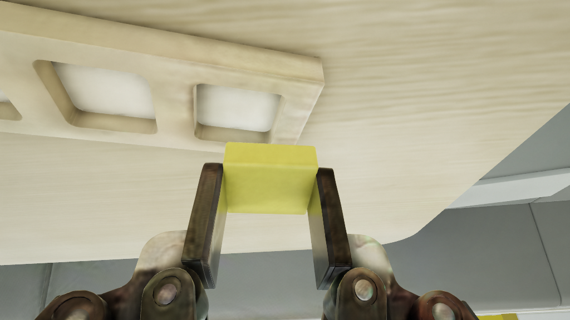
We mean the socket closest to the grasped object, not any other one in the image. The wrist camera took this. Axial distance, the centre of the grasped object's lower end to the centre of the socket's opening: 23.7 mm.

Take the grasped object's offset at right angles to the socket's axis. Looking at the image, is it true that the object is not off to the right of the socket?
No

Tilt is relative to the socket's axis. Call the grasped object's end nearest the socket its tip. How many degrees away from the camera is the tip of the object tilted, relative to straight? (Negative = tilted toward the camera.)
11°

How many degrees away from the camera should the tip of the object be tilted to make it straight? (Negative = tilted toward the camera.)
-11°

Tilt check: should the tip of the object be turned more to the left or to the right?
left

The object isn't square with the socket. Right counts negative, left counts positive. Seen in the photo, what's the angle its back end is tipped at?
2°

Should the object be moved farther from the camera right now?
No

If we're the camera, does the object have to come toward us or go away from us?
toward us

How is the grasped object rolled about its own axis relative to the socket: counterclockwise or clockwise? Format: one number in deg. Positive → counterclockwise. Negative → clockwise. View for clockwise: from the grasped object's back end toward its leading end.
8

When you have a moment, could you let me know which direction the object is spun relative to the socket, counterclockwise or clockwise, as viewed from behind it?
Counterclockwise
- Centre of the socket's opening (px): [237, 119]
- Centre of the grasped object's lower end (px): [269, 170]
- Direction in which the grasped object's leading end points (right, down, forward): [-0.03, -0.73, 0.69]
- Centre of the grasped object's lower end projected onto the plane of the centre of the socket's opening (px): [268, 122]
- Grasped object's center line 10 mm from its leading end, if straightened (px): [269, 193]
